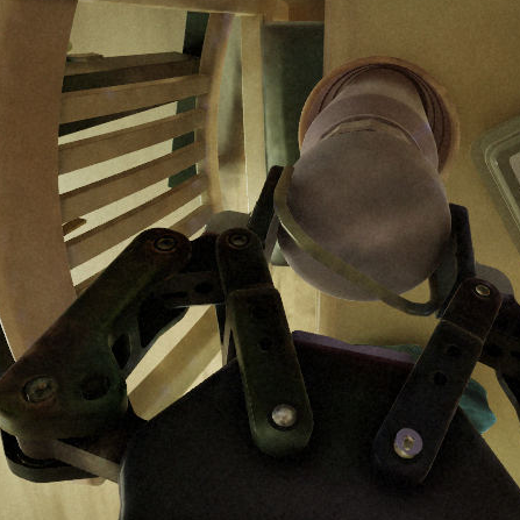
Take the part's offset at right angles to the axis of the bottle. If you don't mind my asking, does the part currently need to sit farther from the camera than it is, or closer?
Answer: farther

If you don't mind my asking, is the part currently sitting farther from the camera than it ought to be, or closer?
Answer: closer

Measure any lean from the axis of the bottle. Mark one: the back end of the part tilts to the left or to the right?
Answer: right

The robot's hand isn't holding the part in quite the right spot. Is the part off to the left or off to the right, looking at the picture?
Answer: It's off to the right.

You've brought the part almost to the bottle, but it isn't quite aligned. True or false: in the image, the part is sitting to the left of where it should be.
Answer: False

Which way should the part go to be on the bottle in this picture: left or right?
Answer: left

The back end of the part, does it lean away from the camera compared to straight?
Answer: Yes
